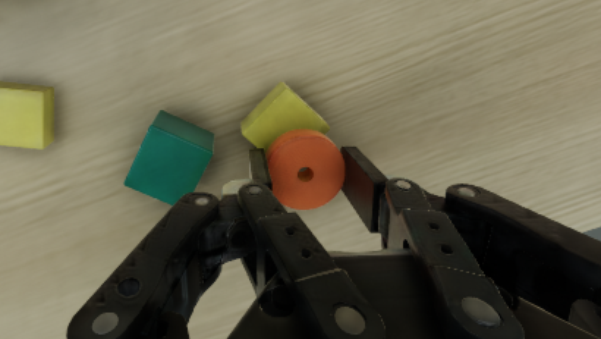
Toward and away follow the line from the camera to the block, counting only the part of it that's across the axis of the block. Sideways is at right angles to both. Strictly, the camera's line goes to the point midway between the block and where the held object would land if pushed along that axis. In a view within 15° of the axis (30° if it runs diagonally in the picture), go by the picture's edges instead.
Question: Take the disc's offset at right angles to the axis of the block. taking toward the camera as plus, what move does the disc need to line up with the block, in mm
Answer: +16.8 mm

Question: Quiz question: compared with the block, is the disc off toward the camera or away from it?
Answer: Away from it

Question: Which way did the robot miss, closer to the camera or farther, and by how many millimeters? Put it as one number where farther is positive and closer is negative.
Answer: +16.8 mm
